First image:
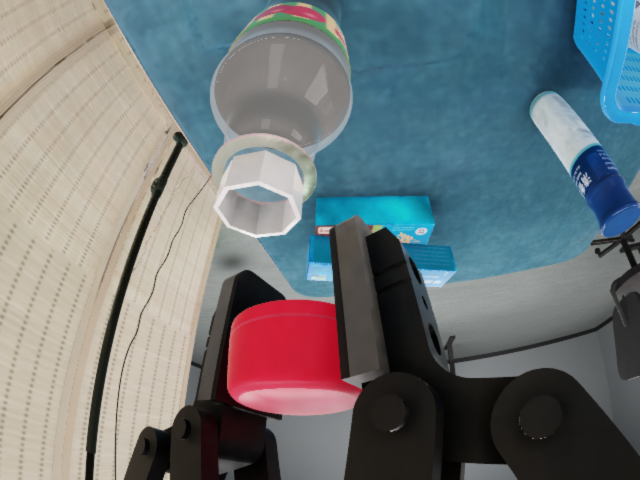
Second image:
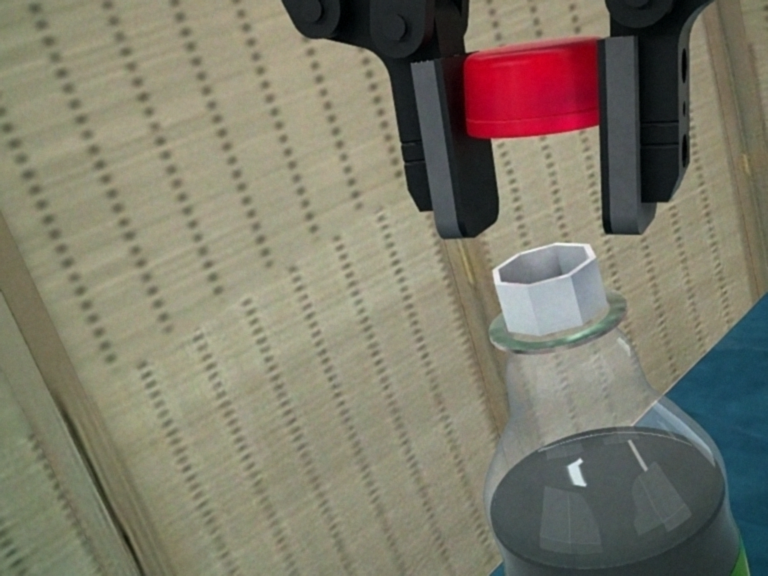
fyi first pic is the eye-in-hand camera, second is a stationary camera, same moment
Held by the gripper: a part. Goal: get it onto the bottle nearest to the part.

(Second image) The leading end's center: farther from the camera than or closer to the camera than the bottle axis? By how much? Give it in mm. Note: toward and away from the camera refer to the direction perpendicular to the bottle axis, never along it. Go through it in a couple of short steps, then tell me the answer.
The second image: leading end at [541, 124], bottle at [542, 263]
The first image: leading end at [299, 335], bottle at [256, 212]
Let g be the gap along the axis, d the offset away from the second image's camera, and s the offset to the right in the second image
s ≈ 7.2 mm
In the second image it looks 27.7 mm out along the axis: 0.94 g + 0.35 d - 0.01 s = 27.7
In the first image it looks 13.7 mm across the axis (right is positive): -0.94 d + 0.35 s = 13.7
Solving: g = 34.0 mm, d = -11.9 mm
=> 11.9 mm closer
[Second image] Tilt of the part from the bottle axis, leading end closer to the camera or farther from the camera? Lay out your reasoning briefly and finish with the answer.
If it were straight, the part would be seen about 78° from end-on
It's seen about 82° from end-on
Its back end leans 82 - 78 = 4° farther from the camera, so its leading end points closer to the camera
=> Closer
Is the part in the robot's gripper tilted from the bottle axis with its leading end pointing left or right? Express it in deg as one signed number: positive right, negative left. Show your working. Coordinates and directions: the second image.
Leading end at [541, 124]
10 mm back along its center line: [537, 75]
If it were straight, that would be at [530, 77]
The difference has a component of 7.9 px right
At about 5.06 px/mm, that's 7.9 / 5.06 = 1.6 mm
Its back end leans asin(1.6 / 10) = 9° that way, so its leading end points left
=> -9
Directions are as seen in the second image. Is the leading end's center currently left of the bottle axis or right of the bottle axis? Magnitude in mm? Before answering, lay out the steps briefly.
Leading end at [541, 124], bottle at [542, 263]
Gap along the axis ≈ 34.1 mm
Pushed straight on, it lands at [579, 274]
Its miss has a component of 32.7 px right
Scale that way ≈ 4.52 px/mm
Offset = 32.7 / 4.52 = 7.2 mm
=> 7.2 mm right
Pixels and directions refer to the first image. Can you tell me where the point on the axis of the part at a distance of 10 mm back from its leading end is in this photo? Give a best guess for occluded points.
[299, 376]
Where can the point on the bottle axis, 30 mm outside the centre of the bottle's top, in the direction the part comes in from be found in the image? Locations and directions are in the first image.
[240, 313]
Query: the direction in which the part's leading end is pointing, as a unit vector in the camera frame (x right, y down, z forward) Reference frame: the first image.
[-0.02, -0.72, 0.69]
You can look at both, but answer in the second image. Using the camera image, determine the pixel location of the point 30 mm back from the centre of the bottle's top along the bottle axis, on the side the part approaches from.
[510, 141]
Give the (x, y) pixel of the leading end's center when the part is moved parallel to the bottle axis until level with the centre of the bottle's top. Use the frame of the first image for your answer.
[305, 215]
